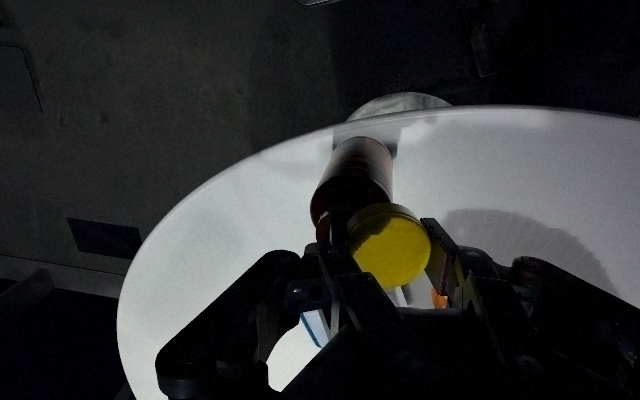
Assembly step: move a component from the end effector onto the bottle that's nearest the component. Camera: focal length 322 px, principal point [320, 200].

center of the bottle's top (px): [345, 237]
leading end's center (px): [382, 238]
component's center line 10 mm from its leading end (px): [386, 249]
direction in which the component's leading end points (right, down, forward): [0.00, -0.41, 0.91]
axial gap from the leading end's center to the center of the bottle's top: 5 mm
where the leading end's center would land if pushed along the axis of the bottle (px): [382, 232]
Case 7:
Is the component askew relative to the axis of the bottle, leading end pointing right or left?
left
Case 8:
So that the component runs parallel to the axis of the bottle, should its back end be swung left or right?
left
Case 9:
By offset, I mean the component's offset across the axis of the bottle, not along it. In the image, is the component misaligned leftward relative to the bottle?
No
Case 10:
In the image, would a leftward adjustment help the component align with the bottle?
Yes
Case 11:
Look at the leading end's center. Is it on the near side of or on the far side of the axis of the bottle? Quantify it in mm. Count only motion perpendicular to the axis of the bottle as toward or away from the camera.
near side, 6 mm
